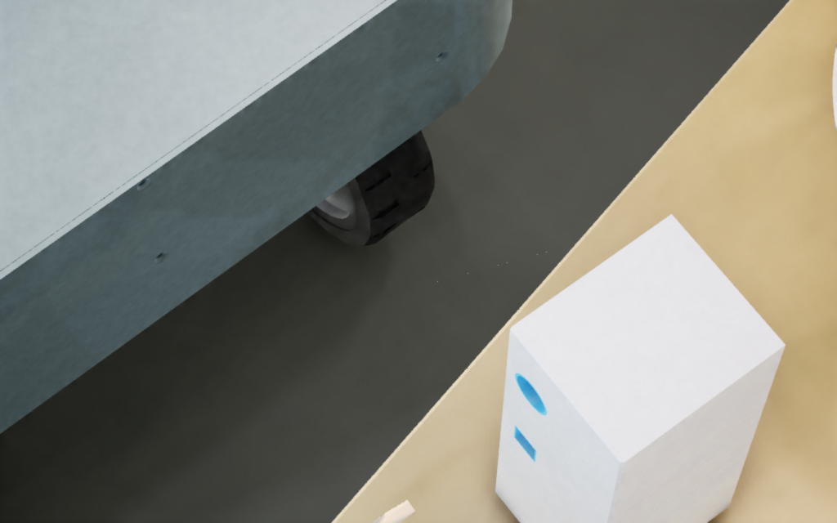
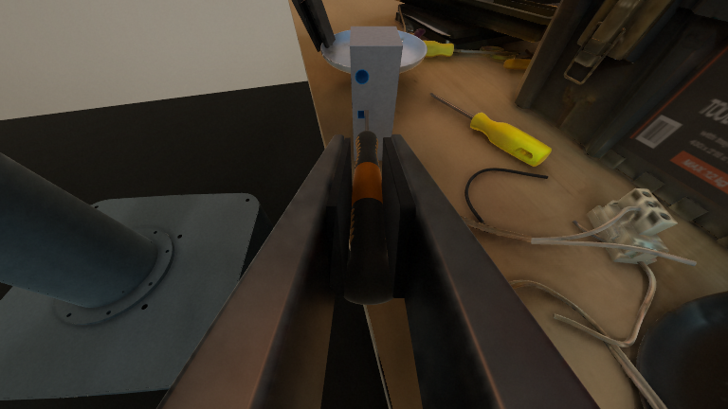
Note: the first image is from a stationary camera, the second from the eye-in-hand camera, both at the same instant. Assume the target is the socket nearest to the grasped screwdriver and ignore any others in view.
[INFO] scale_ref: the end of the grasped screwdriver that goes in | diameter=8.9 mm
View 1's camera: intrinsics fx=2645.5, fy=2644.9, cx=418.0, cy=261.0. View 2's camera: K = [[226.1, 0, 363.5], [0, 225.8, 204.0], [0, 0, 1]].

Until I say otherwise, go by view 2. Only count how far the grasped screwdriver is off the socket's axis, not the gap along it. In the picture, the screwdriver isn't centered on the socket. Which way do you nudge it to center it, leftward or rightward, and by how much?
Leftward, 2 mm
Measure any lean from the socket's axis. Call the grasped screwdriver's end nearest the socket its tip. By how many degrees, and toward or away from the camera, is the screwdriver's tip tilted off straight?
7.2 degrees, away from the camera.
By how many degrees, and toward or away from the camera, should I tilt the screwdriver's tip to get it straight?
7.2 degrees, toward the camera.
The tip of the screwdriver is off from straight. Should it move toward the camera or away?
toward
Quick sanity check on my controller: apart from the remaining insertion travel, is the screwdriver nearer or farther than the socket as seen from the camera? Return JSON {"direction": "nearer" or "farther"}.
{"direction": "farther"}
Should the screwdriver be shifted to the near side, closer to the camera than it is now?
Yes
